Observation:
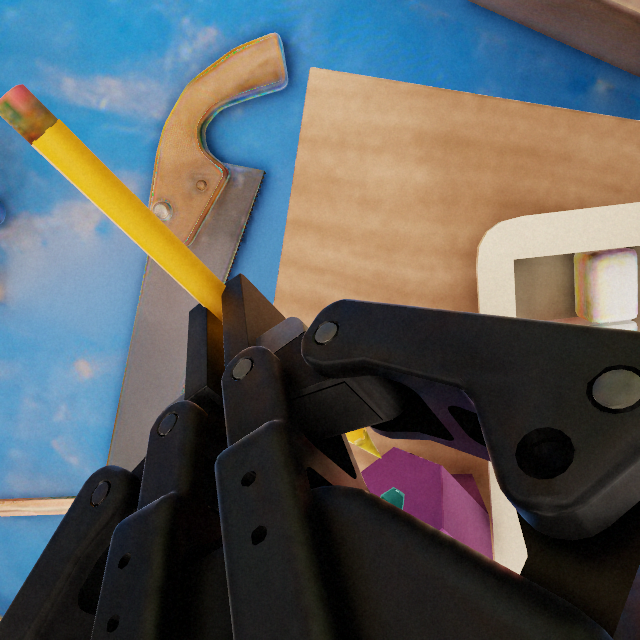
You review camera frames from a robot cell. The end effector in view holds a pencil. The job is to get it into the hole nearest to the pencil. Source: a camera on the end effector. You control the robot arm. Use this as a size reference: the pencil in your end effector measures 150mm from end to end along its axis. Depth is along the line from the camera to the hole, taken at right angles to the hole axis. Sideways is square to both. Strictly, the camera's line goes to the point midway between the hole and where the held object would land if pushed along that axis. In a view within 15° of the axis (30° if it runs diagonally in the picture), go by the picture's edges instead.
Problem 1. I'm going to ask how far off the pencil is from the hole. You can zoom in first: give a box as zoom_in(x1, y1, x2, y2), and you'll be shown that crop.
zoom_in(340, 430, 460, 550)
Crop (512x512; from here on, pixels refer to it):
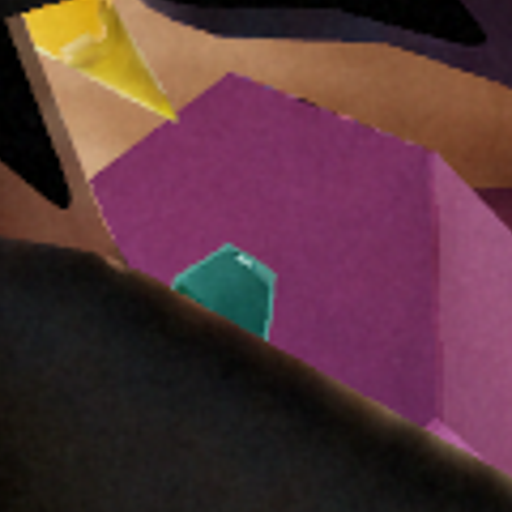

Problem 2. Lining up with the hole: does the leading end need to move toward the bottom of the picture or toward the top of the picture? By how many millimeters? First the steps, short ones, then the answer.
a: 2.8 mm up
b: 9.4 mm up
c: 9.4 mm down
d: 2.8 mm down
Leading end at (175, 119), hole at (219, 308)
Gap along the axis ≈ 15.8 mm
Pushed straight in, it lands at (263, 201)
Its miss has a component of 109.8 px toward the top of the picture
Scale that way ≈ 11.63 px/mm
Offset = 109.8 / 11.63 = 9.4 mm
So: c

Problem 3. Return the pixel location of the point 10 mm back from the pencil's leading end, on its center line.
(114, 59)

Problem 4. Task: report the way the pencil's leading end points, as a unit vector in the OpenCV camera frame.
[0.57, 0.63, 0.53]

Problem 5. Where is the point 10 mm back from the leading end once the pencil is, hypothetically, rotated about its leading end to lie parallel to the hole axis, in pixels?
(115, 62)
